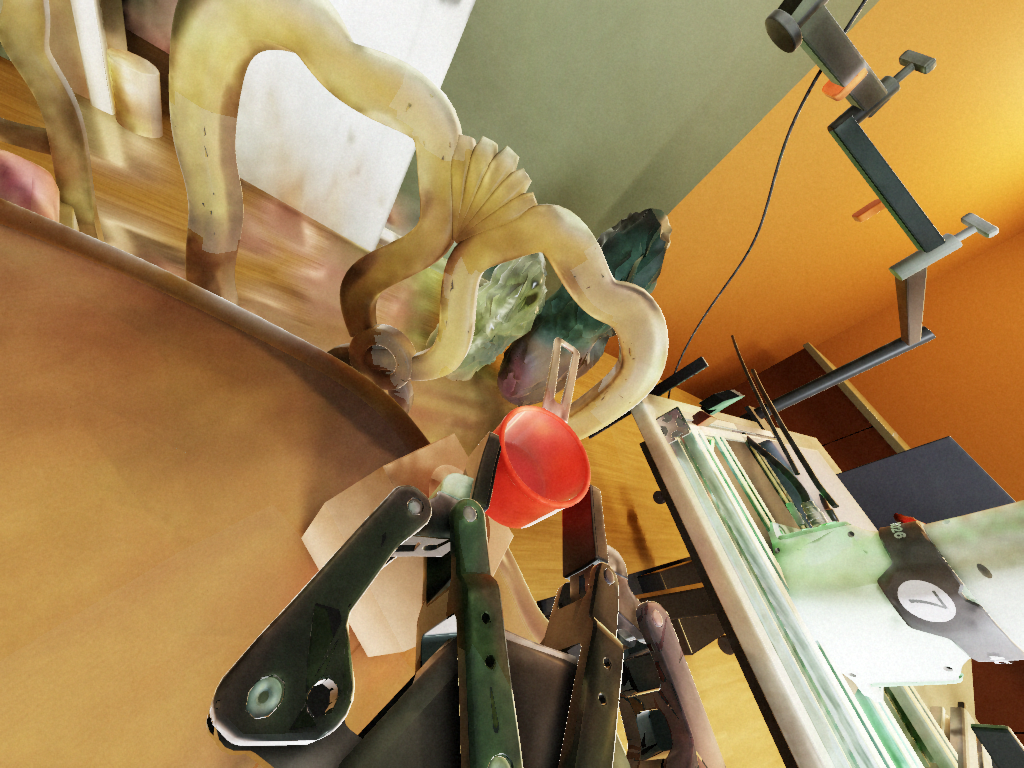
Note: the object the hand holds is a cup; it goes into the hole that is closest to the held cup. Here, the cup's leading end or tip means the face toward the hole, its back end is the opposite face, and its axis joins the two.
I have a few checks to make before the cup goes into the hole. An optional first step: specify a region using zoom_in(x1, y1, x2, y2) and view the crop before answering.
zoom_in(360, 380, 570, 590)
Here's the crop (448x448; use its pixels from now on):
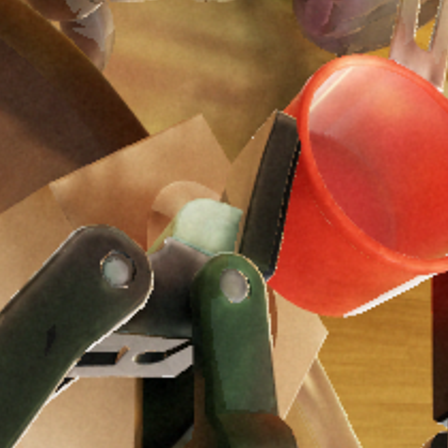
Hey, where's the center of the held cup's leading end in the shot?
(319, 215)
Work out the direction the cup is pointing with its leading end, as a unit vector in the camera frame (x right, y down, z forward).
[-0.51, 0.58, 0.64]
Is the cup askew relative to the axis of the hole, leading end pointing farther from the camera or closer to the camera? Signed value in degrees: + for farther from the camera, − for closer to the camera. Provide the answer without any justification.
28.1
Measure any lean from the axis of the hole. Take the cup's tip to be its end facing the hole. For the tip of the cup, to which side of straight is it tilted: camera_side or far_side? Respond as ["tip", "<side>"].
["tip", "far_side"]
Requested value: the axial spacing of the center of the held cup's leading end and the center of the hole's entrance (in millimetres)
30 mm
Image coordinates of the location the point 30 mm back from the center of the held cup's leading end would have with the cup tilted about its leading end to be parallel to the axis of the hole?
(421, 160)
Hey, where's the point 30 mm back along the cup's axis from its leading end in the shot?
(387, 163)
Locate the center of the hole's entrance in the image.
(217, 273)
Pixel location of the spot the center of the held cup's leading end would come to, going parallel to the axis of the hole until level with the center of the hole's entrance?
(227, 266)
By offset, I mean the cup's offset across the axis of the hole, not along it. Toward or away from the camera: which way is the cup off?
Away from the camera
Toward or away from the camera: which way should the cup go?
Toward the camera
